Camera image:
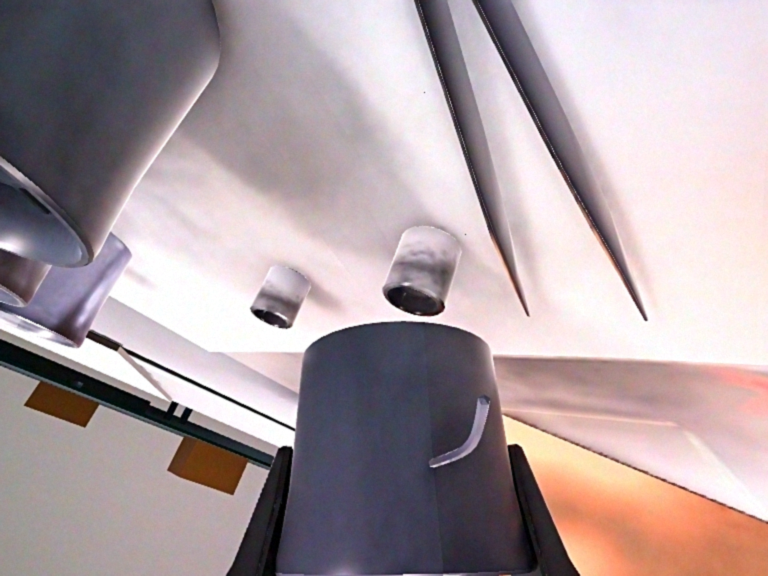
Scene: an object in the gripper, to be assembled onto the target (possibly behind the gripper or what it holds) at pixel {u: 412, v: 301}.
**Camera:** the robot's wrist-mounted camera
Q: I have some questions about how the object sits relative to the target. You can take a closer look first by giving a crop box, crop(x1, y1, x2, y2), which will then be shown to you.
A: crop(70, 146, 500, 576)
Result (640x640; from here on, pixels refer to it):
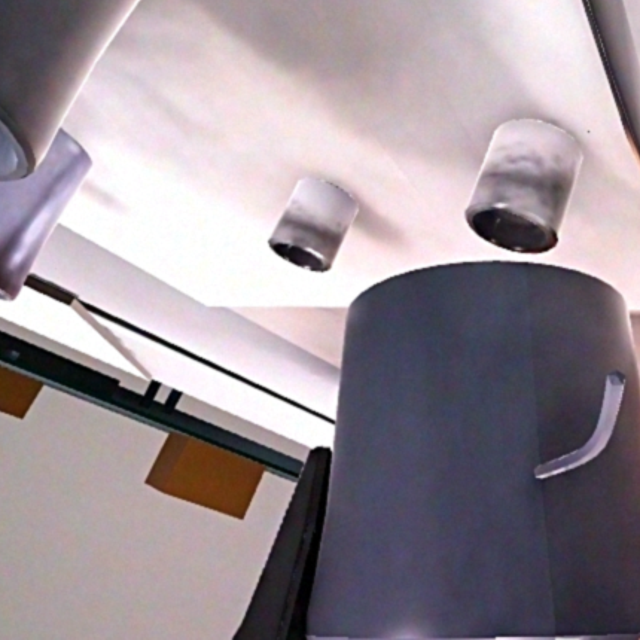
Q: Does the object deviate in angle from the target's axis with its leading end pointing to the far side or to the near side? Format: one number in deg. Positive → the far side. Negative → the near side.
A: 5
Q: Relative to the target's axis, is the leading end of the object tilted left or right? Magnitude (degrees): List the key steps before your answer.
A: Leading end at [486, 320]
50 mm back along its center line: [496, 633]
If it were straight, that would be at [389, 613]
The difference has a component of 106.8 px right
At about 6.57 px/mm, that's 106.8 / 6.57 = 16.3 mm
Its rear end leans asin(16.3 / 50) = 19° that way, so its leading end points left
Answer: 19° left
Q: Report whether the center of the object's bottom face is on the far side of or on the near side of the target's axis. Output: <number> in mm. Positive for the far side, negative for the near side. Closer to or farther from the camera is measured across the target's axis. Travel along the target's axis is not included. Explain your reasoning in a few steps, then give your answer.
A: Leading end at [486, 320], target at [509, 231]
Gap along the axis ≈ 13.9 mm
Pushed straight on, it lands at [508, 256]
Its miss has a component of 24.3 px to the far side
Scale that way ≈ 2.17 px/mm
Offset = 24.3 / 2.17 = 11.2 mm
Answer: 11.2
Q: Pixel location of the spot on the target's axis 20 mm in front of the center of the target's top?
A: [475, 332]
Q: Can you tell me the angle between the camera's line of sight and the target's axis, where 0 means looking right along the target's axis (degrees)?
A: 65
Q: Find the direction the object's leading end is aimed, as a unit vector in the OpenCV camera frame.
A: [-0.02, -0.87, 0.50]
